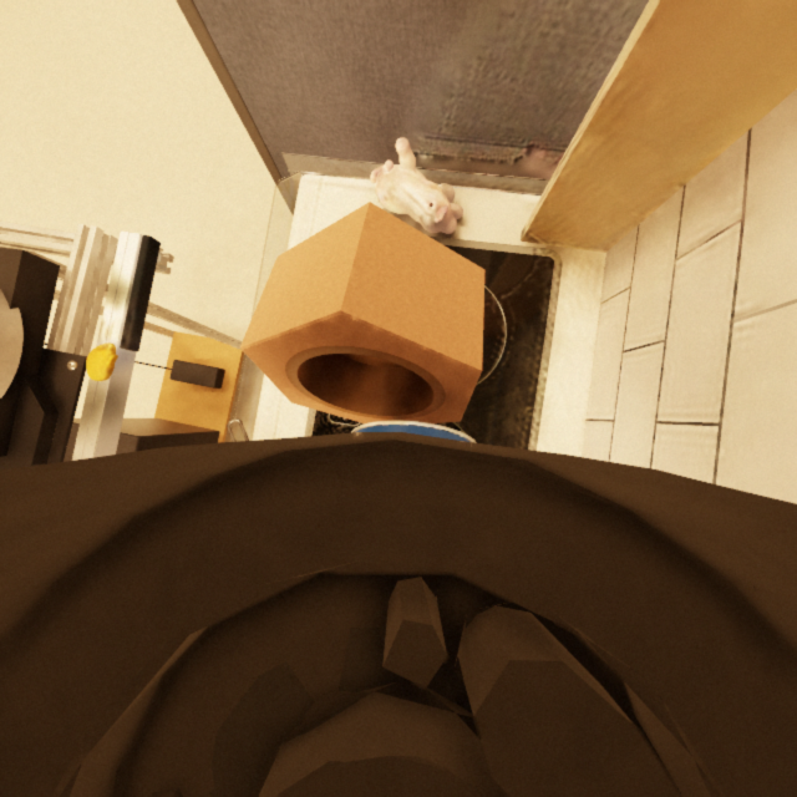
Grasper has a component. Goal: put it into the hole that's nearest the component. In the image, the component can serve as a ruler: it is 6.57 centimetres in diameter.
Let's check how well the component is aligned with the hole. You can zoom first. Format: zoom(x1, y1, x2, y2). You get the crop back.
zoom(280, 180, 740, 640)
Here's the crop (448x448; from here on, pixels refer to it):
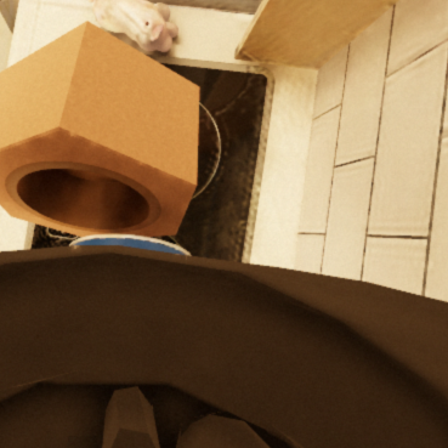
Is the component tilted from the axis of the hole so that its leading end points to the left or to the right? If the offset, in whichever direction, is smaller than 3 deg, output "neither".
neither
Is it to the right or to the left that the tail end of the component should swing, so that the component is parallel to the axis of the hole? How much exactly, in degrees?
1 deg left
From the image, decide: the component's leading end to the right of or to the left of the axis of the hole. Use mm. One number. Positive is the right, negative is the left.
+28.5
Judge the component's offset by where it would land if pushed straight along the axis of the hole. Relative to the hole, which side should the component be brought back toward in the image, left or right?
Left
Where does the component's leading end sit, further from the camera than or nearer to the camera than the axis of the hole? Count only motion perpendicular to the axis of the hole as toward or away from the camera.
Further
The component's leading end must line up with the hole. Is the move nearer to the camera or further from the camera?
Nearer
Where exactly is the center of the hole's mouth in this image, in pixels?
(83,205)
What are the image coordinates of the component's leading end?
(129,255)
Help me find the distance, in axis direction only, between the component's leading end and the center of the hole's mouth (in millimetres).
21.3
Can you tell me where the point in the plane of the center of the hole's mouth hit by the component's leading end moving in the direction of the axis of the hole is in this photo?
(133,219)
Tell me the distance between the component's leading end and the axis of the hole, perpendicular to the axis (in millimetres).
29.9
